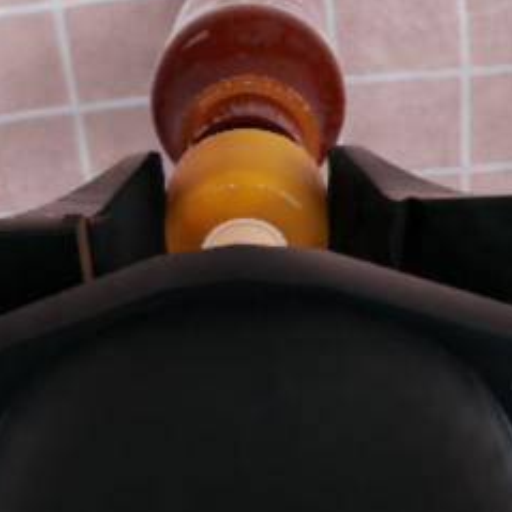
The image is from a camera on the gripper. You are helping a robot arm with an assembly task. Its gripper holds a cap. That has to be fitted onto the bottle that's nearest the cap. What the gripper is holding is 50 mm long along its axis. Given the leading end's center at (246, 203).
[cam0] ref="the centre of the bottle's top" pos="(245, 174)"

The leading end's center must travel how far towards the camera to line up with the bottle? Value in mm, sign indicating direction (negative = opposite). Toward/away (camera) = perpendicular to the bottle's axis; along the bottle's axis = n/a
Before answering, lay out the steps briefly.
Leading end at (246, 203), bottle at (245, 174)
Gap along the axis ≈ 4.5 mm
Pushed straight on, it lands at (246, 195)
Its miss has a component of 20.9 px away from the camera
Scale that way ≈ 4.62 px/mm
Offset = 20.9 / 4.62 = 4.5 mm
So: 4.5
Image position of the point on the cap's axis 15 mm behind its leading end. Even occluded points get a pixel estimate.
(247, 239)
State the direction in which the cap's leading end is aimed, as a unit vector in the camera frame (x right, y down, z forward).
[-0.05, -0.49, 0.87]
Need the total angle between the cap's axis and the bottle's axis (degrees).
4°
